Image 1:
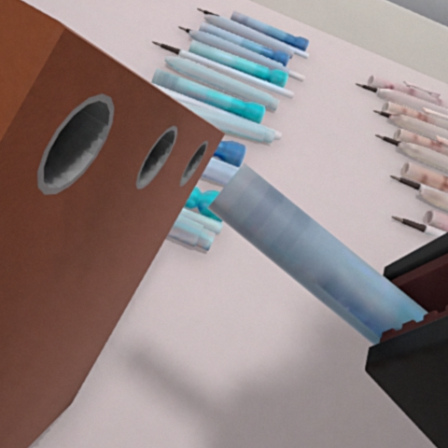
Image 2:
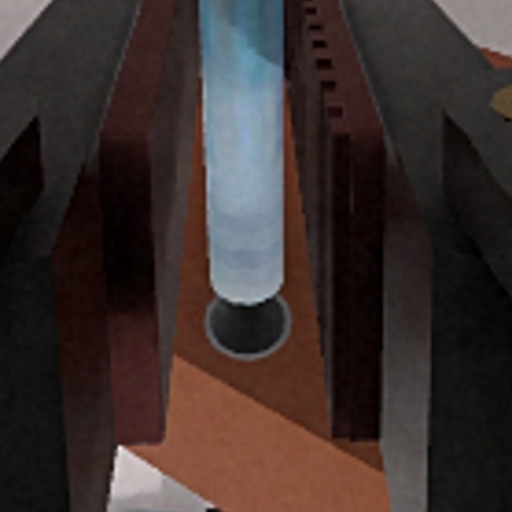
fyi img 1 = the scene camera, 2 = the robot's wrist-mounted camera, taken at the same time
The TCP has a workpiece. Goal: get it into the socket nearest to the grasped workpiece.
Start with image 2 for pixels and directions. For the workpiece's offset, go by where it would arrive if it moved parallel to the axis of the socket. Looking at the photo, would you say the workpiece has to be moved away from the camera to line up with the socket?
Yes

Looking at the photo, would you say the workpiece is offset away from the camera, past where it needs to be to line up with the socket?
No

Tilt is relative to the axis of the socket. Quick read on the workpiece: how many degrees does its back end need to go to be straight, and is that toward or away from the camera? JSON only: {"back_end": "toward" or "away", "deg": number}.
{"back_end": "toward", "deg": 11}
